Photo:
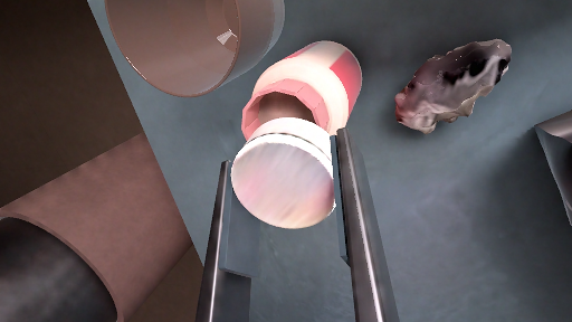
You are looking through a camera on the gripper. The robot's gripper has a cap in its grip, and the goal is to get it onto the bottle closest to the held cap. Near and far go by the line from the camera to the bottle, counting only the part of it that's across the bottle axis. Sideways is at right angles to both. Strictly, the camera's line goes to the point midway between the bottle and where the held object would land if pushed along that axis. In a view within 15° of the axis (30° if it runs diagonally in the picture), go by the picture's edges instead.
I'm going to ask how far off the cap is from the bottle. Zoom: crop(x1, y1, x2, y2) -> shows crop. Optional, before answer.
crop(210, 30, 420, 240)
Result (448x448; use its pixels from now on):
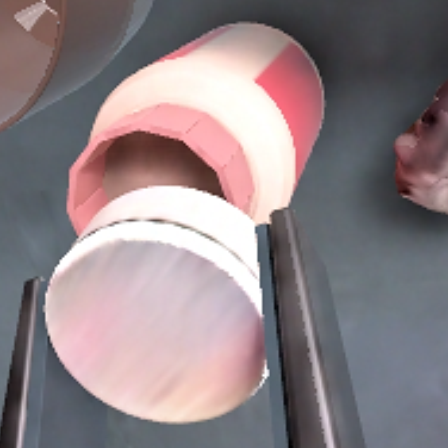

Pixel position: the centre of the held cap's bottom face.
(177, 280)

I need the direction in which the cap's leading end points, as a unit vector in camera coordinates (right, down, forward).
[0.23, -0.52, 0.82]

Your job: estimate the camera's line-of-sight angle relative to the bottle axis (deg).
30

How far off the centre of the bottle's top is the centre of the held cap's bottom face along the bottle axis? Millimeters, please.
3.0 mm

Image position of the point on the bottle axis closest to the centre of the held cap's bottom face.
(144, 218)

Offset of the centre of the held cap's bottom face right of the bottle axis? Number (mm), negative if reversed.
12.4

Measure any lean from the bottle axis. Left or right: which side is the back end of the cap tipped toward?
Right

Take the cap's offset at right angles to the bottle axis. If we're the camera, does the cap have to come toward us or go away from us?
toward us

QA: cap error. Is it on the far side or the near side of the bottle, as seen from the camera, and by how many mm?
Far side, 6.6 mm
